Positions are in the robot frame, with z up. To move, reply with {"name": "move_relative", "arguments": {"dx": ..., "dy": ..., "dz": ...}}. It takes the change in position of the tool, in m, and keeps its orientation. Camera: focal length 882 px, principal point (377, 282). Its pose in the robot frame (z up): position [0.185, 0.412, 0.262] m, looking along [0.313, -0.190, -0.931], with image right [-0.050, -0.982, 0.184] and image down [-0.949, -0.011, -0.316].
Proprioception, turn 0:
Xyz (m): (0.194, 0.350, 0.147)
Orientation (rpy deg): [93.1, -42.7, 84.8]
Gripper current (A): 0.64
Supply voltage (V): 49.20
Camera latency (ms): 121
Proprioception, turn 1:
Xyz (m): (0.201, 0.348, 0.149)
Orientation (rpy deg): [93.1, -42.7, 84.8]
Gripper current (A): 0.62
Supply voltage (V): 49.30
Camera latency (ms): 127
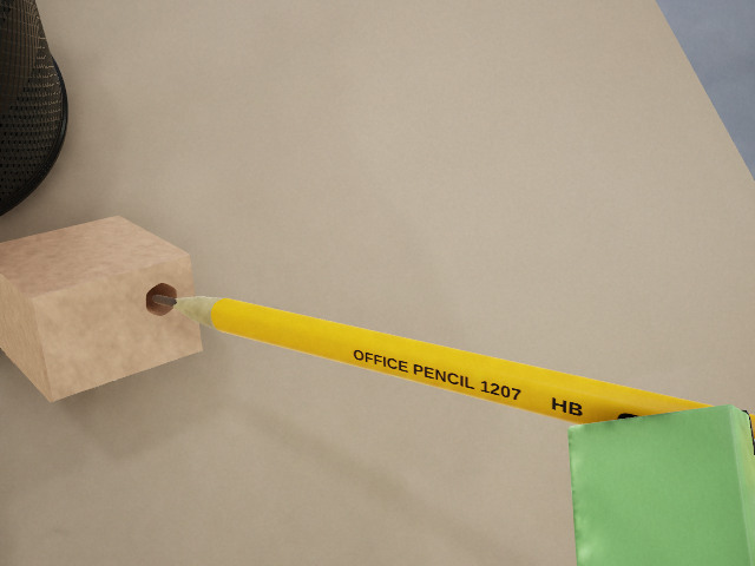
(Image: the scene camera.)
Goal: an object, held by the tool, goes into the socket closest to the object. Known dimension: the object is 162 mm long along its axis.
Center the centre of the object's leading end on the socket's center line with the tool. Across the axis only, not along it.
{"name": "move_relative", "arguments": {"dx": -0.001, "dy": -0.003, "dz": -0.002}}
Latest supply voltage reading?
49.30 V
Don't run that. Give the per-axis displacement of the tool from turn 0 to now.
(0.007, -0.002, 0.002)
